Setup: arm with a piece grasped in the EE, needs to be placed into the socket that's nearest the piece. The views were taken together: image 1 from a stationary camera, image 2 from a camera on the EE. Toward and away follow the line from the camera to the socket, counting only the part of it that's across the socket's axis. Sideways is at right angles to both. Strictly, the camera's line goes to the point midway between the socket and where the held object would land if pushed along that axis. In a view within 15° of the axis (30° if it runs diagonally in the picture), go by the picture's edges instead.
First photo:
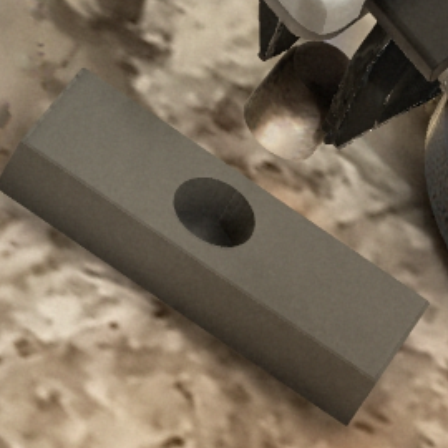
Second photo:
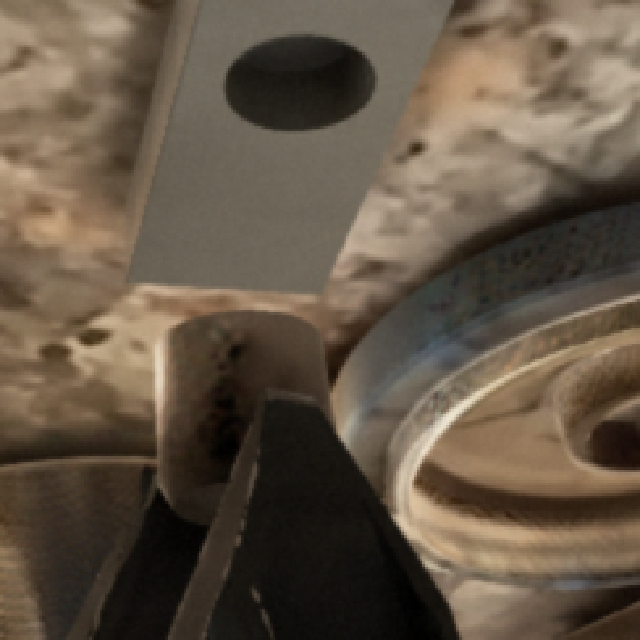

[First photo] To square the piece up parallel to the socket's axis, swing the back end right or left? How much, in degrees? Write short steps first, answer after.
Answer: Leading end at (281, 125)
10 mm back along its center line: (308, 92)
If it were straight, that would be at (303, 90)
The difference has a component of 5.6 px right
At about 5.32 px/mm, that's 5.6 / 5.32 = 1.1 mm
Its back end leans asin(1.1 / 10) = 6° that way, so its leading end points left
So: Left, 6°

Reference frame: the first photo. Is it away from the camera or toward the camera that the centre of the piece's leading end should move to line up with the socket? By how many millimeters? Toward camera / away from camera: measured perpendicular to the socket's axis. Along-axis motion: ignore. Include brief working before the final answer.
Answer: The first photo: leading end at (281, 125), socket at (214, 211)
The second photo: leading end at (238, 346), socket at (300, 85)
Let g be the gap along the axis, d the offset away from the first photo's camera, and s the offset to the right in the first photo
s ≈ 2.1 mm
In the first photo it looks 20.6 mm out along the axis: 0.76 g + 0.65 d = 20.6
In the second photo it looks -9.5 mm across the axis (right is positive): 0.97 d - 0.26 s = -9.5
Solving: g = 35.0 mm, d = -9.2 mm
So: Away, 9.2 mm
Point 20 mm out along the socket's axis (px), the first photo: (256, 144)
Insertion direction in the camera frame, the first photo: [-0.41, 0.65, 0.64]
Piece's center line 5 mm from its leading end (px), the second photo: (241, 392)
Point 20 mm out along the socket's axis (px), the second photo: (316, 219)
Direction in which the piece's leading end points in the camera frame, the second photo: [-0.09, -0.80, 0.60]
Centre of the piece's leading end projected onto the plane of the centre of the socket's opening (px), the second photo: (222, 92)
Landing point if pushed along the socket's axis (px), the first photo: (207, 243)
